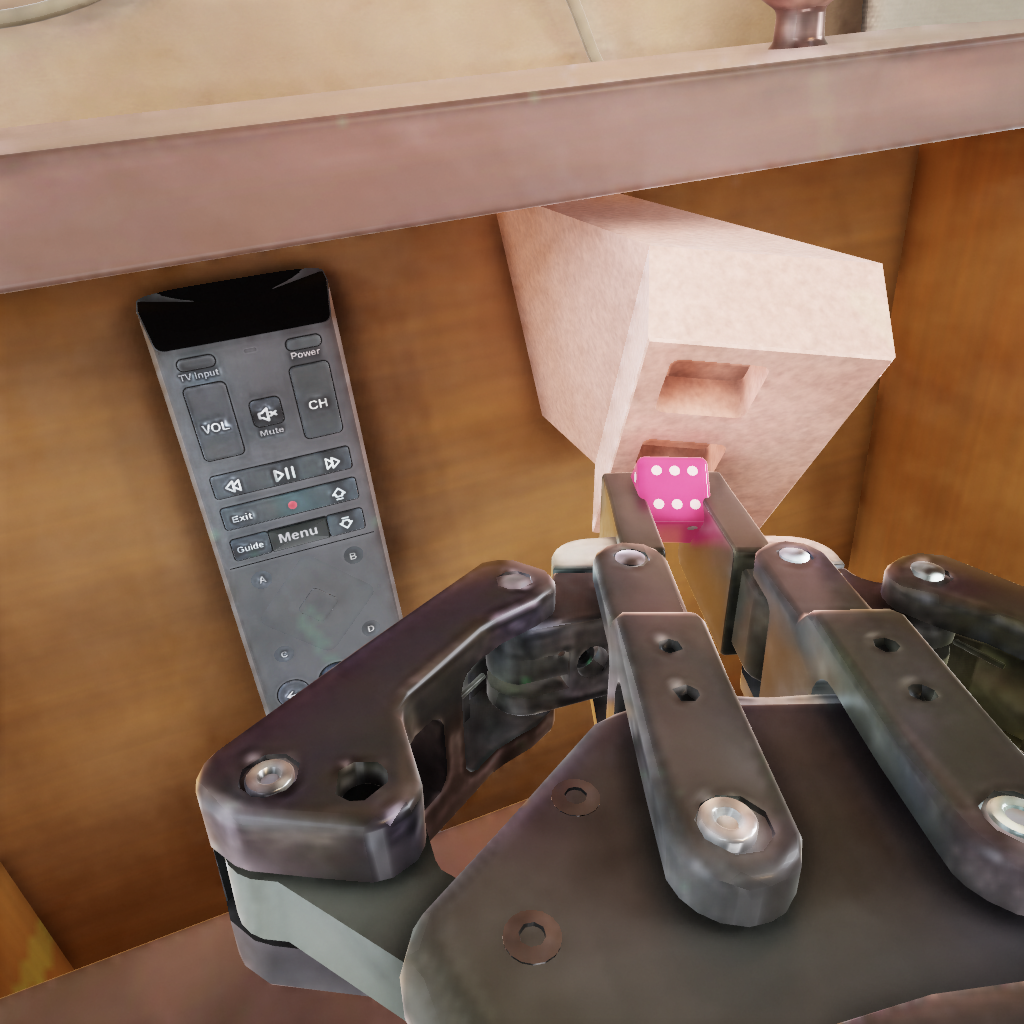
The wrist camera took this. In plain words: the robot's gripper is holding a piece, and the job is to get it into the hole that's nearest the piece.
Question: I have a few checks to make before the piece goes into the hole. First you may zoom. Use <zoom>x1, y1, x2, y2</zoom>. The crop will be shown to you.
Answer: <zoom>590, 320, 830, 560</zoom>
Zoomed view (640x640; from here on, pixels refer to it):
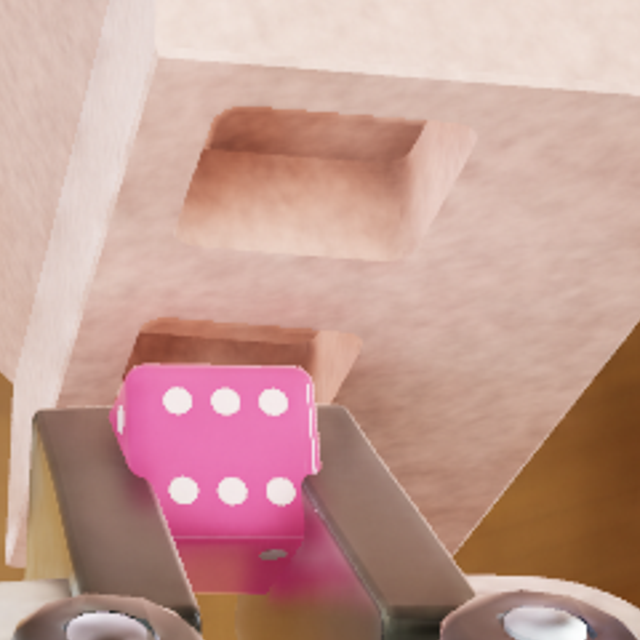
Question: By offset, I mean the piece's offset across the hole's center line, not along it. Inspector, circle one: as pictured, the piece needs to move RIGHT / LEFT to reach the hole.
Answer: Right
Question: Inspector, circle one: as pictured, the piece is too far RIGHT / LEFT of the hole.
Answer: Left
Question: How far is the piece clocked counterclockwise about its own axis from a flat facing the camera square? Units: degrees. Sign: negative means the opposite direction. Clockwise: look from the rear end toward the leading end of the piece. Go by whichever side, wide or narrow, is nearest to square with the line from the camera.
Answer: -14
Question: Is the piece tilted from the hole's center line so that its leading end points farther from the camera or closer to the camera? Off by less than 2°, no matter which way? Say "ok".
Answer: closer
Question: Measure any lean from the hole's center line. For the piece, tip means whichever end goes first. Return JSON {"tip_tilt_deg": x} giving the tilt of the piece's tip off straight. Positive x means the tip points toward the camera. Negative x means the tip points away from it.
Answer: {"tip_tilt_deg": 4}
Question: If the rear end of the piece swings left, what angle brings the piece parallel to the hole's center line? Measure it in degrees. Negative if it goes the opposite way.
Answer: 4
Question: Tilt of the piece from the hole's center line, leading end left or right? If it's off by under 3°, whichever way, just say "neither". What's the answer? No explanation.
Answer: left
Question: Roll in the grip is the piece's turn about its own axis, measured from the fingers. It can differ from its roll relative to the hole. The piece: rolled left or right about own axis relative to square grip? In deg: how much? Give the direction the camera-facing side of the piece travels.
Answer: right, 2°
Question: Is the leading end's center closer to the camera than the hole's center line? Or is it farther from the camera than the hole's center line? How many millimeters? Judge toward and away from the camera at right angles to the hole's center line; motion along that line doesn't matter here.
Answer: closer, 7.9 mm
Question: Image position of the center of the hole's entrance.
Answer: (232, 377)
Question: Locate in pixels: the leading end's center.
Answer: (201, 395)
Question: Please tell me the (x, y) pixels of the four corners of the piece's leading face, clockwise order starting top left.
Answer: (127, 356), (316, 358), (269, 432), (94, 430)
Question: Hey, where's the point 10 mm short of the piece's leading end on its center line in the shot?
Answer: (210, 518)
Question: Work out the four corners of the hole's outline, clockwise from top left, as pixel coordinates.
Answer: (143, 315), (369, 334), (313, 433), (108, 416)
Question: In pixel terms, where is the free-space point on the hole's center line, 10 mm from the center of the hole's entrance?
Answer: (233, 489)
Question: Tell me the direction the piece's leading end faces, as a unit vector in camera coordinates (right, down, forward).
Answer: [0.00, -0.94, 0.35]
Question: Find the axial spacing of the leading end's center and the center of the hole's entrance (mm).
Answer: 5.8 mm
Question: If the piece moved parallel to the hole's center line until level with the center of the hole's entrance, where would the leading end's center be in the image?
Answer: (201, 329)
